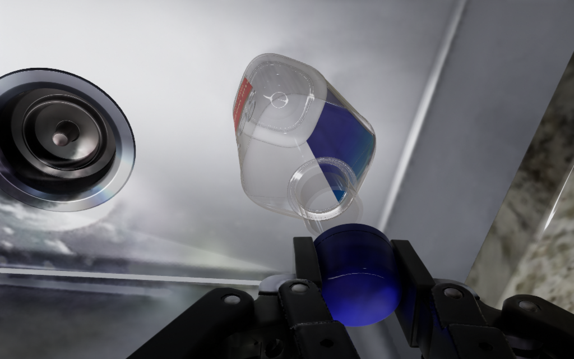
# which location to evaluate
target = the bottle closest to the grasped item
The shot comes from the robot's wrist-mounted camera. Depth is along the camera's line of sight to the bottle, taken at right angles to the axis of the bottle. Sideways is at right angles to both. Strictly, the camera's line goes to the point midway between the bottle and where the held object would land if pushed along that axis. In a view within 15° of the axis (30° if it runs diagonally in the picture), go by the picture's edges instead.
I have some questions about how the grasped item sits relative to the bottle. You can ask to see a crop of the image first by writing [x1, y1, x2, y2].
[280, 120, 490, 330]
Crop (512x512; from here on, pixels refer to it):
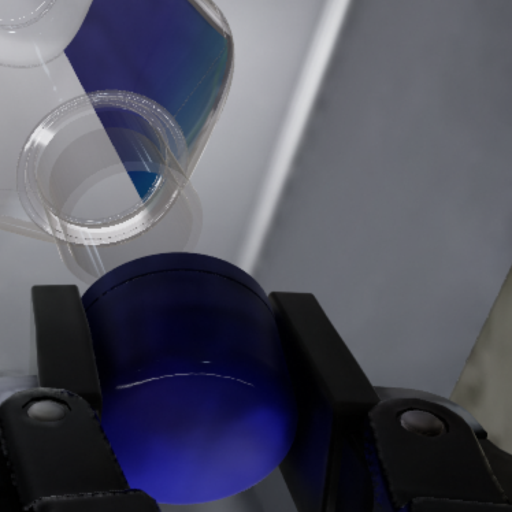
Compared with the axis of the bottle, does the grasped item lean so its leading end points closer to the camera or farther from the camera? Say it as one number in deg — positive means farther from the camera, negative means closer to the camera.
-3
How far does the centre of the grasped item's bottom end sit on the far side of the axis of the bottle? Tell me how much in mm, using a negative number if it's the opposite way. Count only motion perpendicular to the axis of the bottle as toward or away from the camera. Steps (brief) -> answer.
Leading end at [170, 330], bottle at [130, 228]
Gap along the axis ≈ 20.5 mm
Pushed straight on, it lands at [137, 259]
Its miss has a component of 31.3 px farther from the camera
Scale that way ≈ 4.92 px/mm
Offset = 31.3 / 4.92 = 6.4 mm
Answer: 6.4
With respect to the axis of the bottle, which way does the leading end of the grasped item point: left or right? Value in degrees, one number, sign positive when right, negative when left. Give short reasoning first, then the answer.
Leading end at [170, 330]
20 mm back along its center line: [187, 430]
If it were straight, that would be at [210, 415]
The difference has a component of 27.8 px left
At about 7.29 px/mm, that's 27.8 / 7.29 = 3.8 mm
Its tail end leans asin(3.8 / 20) = 11° that way, so its leading end points right
Answer: 11
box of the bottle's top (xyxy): [55, 160, 203, 291]
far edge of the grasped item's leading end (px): [203, 395]
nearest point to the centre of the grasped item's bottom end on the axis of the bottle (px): [162, 296]
